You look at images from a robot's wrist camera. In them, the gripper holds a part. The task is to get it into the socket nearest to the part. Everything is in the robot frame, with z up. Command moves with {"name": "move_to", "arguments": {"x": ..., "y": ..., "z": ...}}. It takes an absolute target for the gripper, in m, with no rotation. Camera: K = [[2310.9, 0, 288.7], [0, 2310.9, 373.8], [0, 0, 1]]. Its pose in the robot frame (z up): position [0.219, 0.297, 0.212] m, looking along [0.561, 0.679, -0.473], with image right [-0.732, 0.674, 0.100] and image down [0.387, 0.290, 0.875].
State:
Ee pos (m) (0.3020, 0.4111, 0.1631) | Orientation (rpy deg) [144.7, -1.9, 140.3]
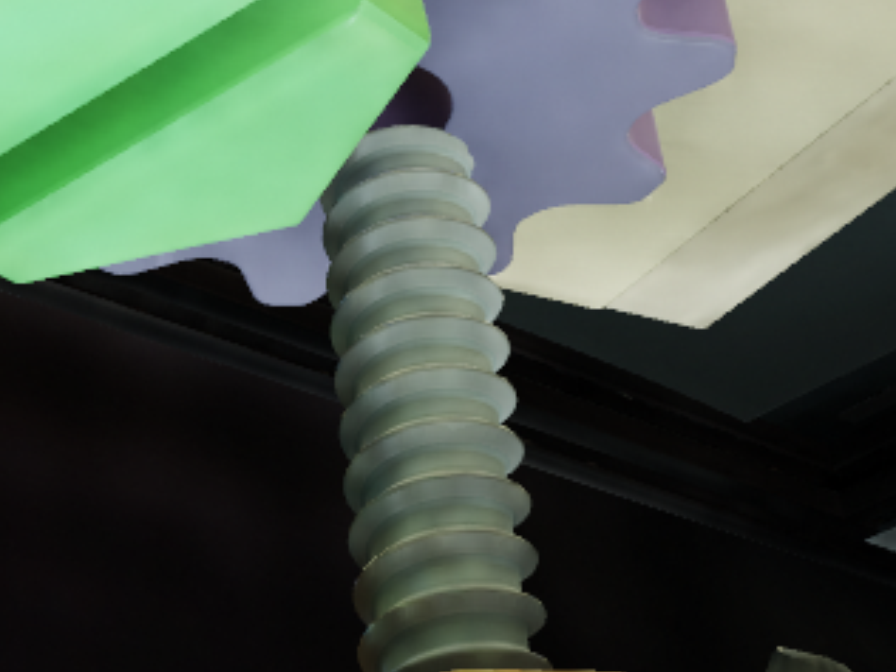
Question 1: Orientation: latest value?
[144.7, -1.9, 140.3]
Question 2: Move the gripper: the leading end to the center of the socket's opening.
{"name": "move_to", "arguments": {"x": 0.3038, "y": 0.4101, "z": 0.1582}}
